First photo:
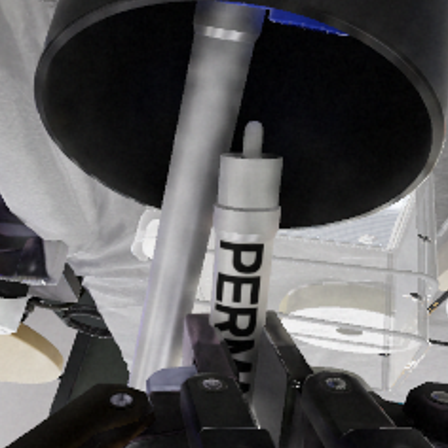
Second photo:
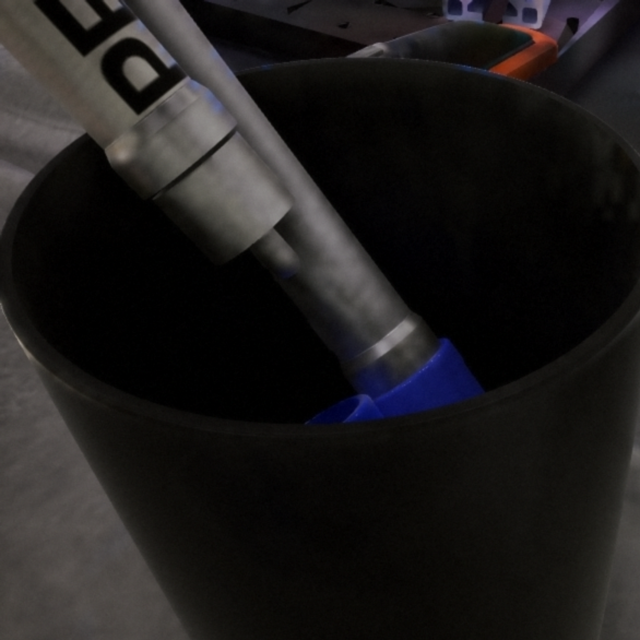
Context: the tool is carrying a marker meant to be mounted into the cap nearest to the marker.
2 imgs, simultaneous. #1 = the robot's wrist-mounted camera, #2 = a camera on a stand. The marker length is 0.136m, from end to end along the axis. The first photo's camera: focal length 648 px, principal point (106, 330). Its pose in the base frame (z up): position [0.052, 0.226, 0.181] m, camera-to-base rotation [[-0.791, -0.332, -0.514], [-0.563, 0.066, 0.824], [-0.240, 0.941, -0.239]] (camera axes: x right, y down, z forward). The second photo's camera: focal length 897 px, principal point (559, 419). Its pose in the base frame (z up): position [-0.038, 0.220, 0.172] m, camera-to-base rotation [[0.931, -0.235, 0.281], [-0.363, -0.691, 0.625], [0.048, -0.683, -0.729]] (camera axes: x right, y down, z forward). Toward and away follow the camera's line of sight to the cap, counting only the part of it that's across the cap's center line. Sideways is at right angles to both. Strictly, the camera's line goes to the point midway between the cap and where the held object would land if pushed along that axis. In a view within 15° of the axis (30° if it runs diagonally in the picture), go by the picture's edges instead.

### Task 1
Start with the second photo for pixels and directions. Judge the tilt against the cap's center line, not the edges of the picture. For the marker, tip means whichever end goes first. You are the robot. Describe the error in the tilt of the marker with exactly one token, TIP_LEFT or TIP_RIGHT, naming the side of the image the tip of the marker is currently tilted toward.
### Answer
TIP_RIGHT
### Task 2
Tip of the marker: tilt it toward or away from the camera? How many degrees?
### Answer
Toward, 8°
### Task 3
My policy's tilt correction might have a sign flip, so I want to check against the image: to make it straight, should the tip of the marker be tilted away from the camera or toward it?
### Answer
The tip should be tilted toward the camera.
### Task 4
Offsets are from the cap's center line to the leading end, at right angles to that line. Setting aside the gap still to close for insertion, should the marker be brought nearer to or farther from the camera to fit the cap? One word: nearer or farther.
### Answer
farther
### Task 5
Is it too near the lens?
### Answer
Yes
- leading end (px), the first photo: (254, 120)
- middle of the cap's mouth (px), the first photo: (308, 28)
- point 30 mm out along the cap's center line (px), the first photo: (267, 162)
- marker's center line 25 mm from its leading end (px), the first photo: (244, 231)
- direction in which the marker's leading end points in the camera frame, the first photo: [0.01, -0.93, -0.37]
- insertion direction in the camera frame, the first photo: [0.18, -0.88, -0.44]
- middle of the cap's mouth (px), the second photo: (316, 428)
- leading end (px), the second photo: (294, 274)
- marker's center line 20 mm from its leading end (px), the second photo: (183, 153)
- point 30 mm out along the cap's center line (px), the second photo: (186, 253)
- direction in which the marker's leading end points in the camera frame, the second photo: [0.55, 0.68, 0.48]
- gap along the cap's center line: 20 mm
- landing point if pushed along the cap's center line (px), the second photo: (379, 394)
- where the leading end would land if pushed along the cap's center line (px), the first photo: (282, 21)
